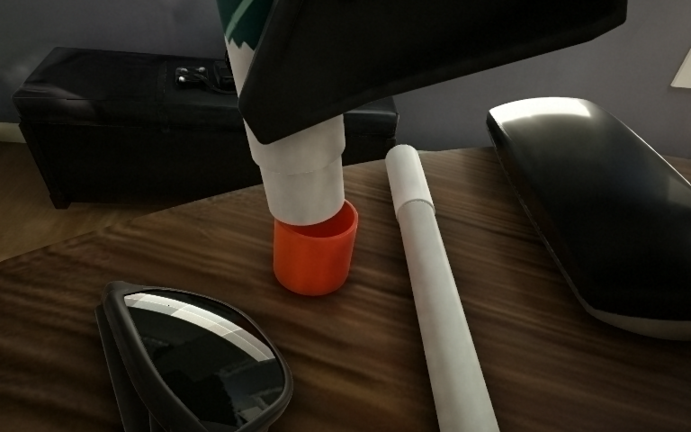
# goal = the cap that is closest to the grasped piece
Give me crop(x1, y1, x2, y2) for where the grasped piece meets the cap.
crop(210, 80, 400, 270)
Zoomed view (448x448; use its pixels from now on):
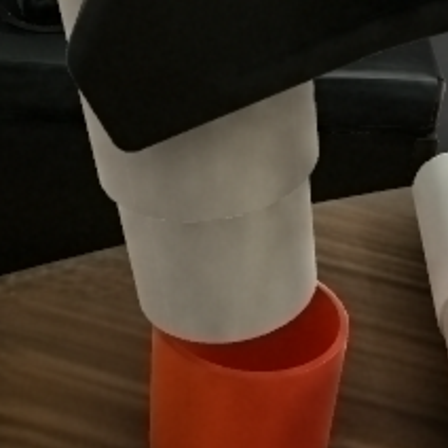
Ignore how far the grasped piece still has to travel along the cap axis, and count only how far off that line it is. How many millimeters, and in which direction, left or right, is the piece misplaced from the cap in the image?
3.6 mm, left
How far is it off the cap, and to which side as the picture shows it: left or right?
3.6 mm to the left
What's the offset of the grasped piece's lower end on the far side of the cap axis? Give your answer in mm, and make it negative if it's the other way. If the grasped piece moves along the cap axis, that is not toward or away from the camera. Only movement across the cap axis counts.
-0.9
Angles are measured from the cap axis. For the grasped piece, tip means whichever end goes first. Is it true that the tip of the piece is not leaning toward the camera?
Yes
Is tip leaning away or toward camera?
away
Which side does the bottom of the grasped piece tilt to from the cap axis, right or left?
right
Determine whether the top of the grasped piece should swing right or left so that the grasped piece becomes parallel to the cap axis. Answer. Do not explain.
right
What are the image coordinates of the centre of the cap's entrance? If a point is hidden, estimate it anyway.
(252, 314)
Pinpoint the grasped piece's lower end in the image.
(227, 283)
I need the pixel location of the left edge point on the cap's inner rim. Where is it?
(162, 305)
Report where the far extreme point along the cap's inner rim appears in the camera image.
(256, 263)
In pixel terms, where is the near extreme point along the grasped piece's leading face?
(222, 343)
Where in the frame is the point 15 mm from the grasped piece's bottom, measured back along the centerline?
(213, 187)
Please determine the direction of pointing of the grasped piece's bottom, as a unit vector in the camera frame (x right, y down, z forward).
[0.06, 0.76, 0.65]
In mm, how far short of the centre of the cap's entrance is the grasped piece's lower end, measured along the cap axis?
5.3 mm
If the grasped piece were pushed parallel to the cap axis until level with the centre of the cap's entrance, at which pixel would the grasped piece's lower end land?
(225, 315)
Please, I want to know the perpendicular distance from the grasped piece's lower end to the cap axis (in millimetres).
3.7 mm
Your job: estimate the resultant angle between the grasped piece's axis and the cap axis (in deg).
11°
